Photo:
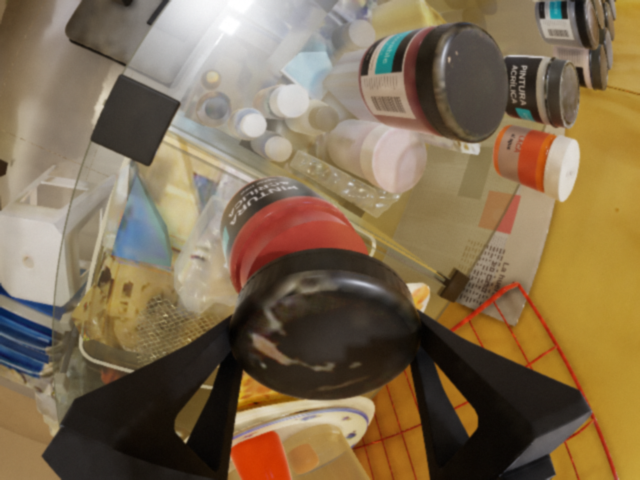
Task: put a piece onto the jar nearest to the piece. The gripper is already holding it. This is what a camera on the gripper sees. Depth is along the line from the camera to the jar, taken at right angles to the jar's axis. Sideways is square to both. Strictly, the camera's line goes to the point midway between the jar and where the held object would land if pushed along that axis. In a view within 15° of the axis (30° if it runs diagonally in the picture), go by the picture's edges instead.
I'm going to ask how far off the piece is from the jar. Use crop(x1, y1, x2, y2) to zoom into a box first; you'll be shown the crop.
crop(130, 130, 450, 450)
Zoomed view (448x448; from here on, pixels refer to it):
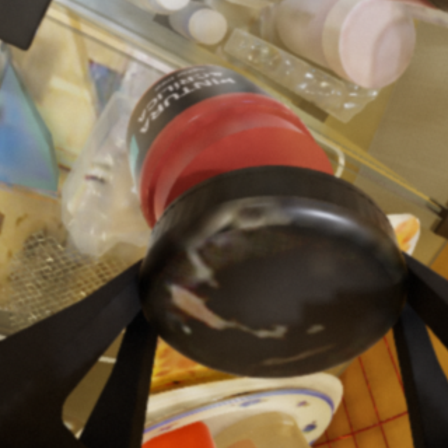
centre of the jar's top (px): (254, 214)
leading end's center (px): (273, 274)
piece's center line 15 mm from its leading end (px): (274, 317)
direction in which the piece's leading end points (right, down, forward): [0.00, -0.47, 0.88]
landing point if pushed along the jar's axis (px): (238, 222)
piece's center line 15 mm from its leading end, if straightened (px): (298, 312)
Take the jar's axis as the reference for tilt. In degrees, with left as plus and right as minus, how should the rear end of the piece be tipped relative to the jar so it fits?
-22°
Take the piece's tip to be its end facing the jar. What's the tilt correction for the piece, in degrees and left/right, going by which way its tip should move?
22° left
